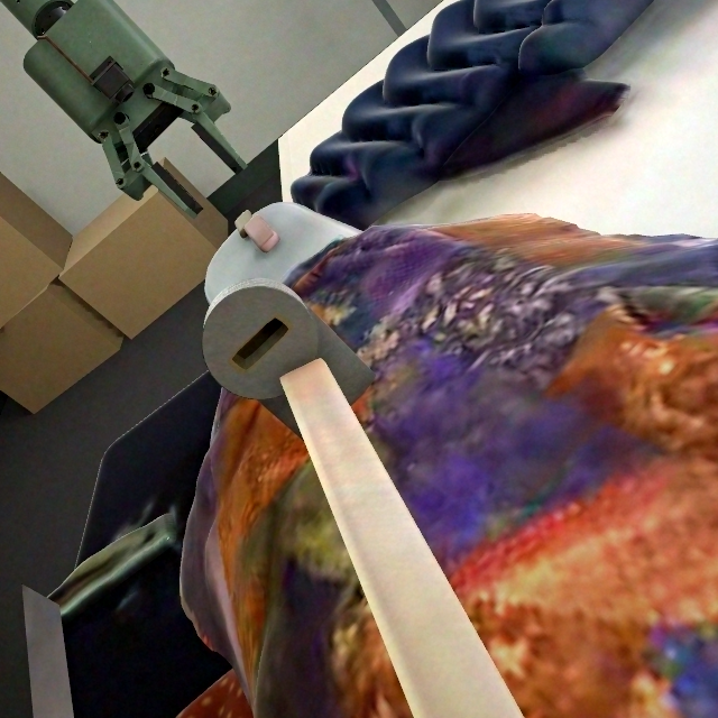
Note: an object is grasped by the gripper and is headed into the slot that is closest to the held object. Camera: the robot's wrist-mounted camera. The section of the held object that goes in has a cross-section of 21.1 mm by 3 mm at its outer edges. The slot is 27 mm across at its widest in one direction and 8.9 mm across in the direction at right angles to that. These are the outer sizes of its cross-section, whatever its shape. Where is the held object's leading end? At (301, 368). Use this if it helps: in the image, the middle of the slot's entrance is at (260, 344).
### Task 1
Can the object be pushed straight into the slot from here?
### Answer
No. Swing the object's rear end 5.0° to the left and 9.2° toward the top of the picture, pivoting on its leading end. Twist it 19.8° anticlockwise, as seen from its rear end. Move the object 17.6 mm to the left and 11.3 mm toward the top of the picture. Then guide it straight in.

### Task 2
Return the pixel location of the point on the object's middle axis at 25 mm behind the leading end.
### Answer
(312, 391)

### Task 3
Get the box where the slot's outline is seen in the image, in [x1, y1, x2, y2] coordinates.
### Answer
[232, 318, 288, 369]

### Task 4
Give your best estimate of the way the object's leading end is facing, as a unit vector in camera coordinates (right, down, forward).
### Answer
[-0.24, -0.36, 0.90]

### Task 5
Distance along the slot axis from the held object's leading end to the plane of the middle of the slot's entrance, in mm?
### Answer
Hard to tell when looking along the axis: roughly 0 to 24 mm. A side view would help.

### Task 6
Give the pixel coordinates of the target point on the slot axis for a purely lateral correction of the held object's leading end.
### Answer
(260, 344)

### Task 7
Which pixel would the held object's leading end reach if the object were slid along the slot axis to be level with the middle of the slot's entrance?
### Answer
(301, 368)
